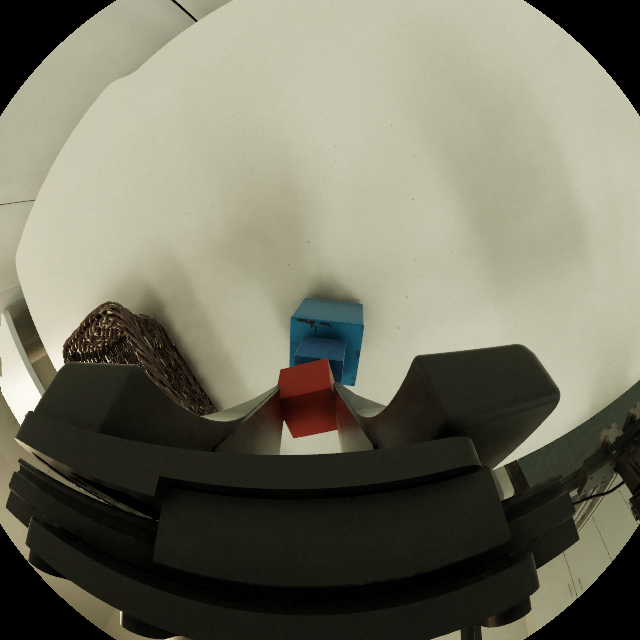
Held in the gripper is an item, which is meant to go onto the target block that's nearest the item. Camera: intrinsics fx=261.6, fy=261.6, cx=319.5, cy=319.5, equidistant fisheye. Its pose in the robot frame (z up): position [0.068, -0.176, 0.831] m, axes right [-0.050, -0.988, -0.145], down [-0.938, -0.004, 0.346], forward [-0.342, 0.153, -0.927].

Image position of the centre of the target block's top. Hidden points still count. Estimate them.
(317, 379)

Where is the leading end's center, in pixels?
(310, 383)

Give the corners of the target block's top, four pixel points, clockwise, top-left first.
(293, 355), (343, 361), (339, 401), (293, 395)

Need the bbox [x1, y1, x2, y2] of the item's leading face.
[279, 357, 339, 406]

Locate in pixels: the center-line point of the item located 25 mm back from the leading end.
(310, 410)

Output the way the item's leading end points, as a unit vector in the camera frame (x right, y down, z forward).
[-0.03, -0.36, 0.93]

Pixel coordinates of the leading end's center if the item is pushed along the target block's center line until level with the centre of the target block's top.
(311, 378)

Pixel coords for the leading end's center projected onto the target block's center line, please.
(316, 383)

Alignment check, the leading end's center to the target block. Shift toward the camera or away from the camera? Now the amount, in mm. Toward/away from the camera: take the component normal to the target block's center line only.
Toward, 1 mm

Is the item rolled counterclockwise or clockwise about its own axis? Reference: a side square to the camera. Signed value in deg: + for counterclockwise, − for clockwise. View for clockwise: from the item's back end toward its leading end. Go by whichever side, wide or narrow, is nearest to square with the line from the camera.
+16

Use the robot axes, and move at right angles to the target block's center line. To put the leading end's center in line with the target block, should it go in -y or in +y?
-y

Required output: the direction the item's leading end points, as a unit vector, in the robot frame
[0.02, 0.17, -0.98]

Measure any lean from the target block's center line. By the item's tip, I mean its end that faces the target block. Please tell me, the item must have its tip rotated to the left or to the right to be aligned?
To the right.

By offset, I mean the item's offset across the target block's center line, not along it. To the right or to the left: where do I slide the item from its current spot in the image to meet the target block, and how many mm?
To the right, 3 mm

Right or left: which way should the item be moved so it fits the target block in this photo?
right

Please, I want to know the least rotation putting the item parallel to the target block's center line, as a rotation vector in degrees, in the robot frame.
[-10, 1, 0]

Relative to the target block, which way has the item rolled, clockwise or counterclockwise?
Counterclockwise
